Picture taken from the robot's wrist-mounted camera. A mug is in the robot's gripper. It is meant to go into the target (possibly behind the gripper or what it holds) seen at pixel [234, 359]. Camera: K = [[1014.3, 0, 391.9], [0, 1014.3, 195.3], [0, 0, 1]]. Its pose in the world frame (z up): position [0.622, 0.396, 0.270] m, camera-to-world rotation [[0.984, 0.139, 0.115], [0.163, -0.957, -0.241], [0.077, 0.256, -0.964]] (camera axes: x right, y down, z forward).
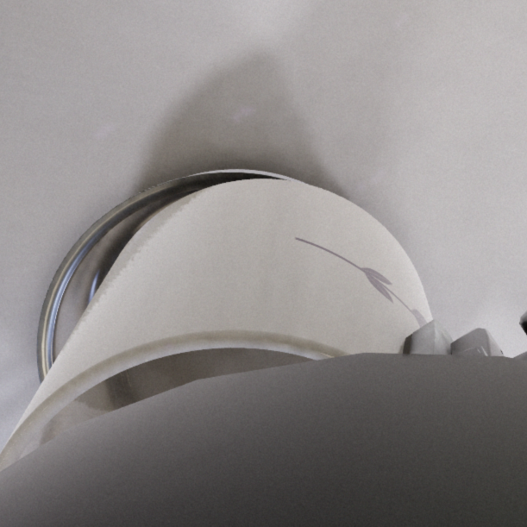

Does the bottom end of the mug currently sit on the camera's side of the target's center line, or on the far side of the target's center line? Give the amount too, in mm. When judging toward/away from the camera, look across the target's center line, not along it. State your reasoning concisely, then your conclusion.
Leading end at (265,339), target at (234,359)
Gap along the axis ≈ 7.0 mm
Pushed straight in, it lands at (266,328)
Its miss has a component of 35.1 px towards the camera
Scale that way ≈ 3.65 px/mm
Offset = 35.1 / 3.65 = 9.6 mm
Final answer: camera's side, 9.6 mm

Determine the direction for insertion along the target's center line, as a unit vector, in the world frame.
[0.00, 0.00, -1.00]

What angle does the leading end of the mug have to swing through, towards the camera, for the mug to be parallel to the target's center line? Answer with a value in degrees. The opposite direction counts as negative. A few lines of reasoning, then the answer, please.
If it were straight, the mug would be seen about 23° from end-on
It's seen about 22° from end-on
Its back end leans 23 - 22 = 1° towards the camera, so its leading end points away from the camera
Final answer: 1

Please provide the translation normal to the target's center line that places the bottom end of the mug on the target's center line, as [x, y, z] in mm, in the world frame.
[-7.0, -9.6, 0.0]

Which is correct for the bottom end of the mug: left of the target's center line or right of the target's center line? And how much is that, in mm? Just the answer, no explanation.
right, 6.9 mm

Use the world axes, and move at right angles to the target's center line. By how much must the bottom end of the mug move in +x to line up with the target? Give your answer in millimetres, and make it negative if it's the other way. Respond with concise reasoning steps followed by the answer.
Move right ≈ -6.9 mm, along [1.00, -0.01, 0.00]
Move away from the camera ≈ 9.6 mm, along [-0.01, -1.00, 0.00]
x: -6.9 × 1.0 + 9.6 × -0.01 = -7.0 mm
Final answer: -7.0

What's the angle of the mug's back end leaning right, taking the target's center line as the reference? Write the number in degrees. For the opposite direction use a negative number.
0
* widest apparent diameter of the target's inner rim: 367 px
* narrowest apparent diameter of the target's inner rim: 335 px
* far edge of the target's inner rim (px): (211,520)
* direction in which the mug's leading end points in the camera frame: [-0.07, -0.25, 0.97]
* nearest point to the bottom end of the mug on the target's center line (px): (232,371)
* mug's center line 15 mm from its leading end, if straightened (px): (262,364)
